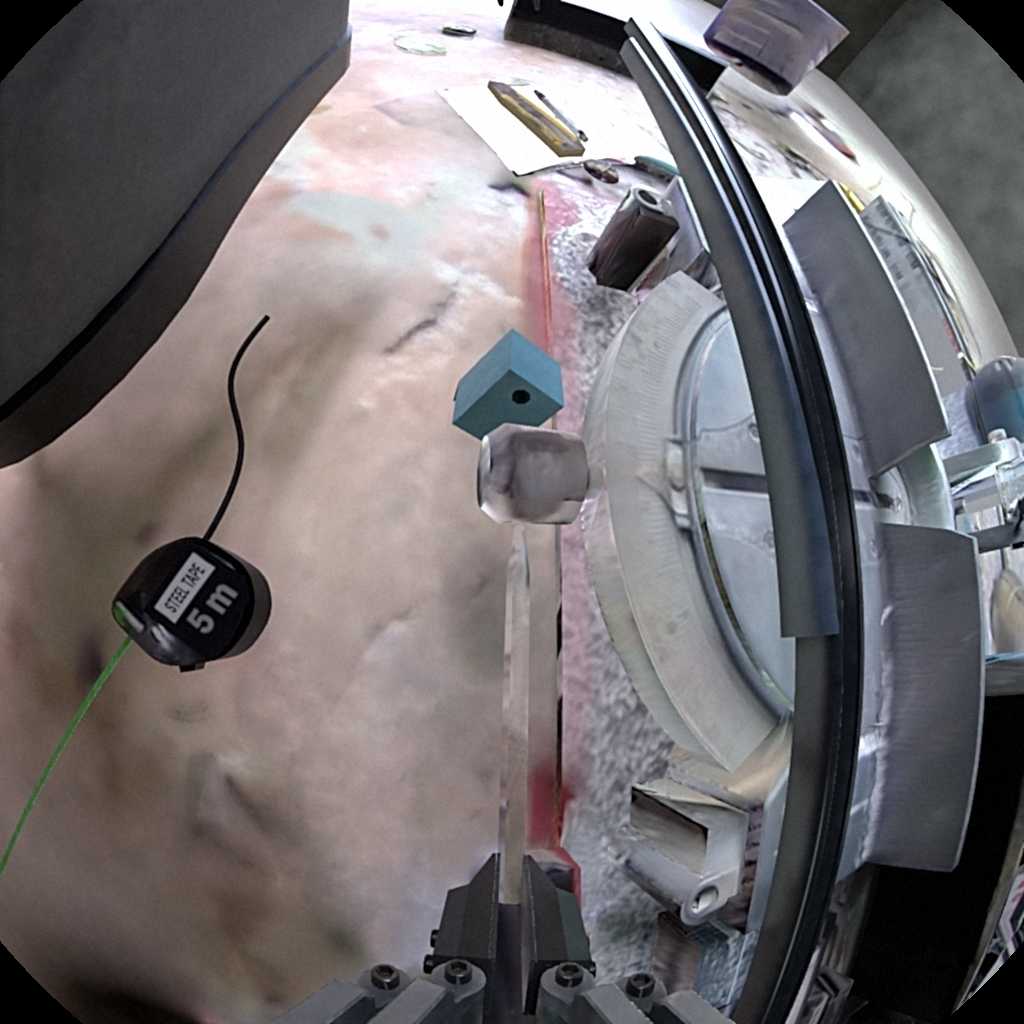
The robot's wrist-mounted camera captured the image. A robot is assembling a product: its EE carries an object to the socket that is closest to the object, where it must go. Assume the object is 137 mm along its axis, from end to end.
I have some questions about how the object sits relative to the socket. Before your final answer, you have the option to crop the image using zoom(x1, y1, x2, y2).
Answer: zoom(330, 310, 630, 610)
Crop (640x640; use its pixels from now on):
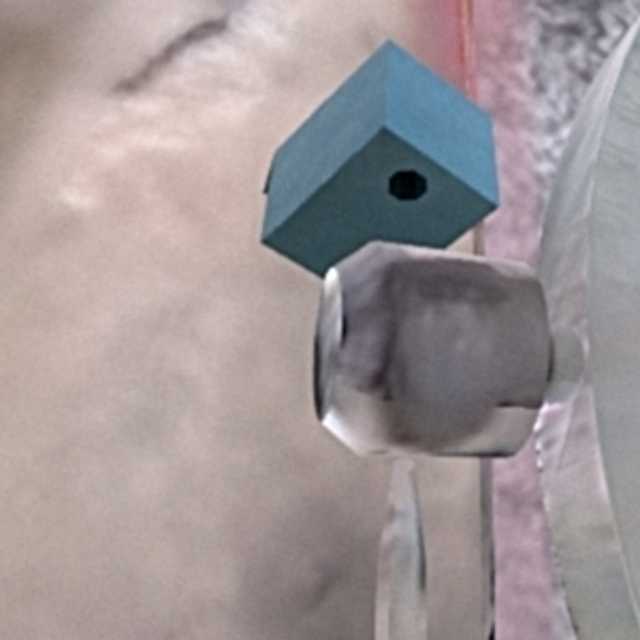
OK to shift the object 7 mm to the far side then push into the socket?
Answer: No. That move goes the wrong way. Tilt the object's tail end 3° to the near side, pivoting on its leading end. Shift the object 7 mm to the near side. Then guide it straight in.
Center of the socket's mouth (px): [407, 185]
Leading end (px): [404, 463]
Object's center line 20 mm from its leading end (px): [402, 561]
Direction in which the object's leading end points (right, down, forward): [0.02, -0.84, 0.54]
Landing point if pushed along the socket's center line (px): [406, 207]
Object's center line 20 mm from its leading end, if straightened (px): [403, 558]
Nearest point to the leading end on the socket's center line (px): [405, 443]
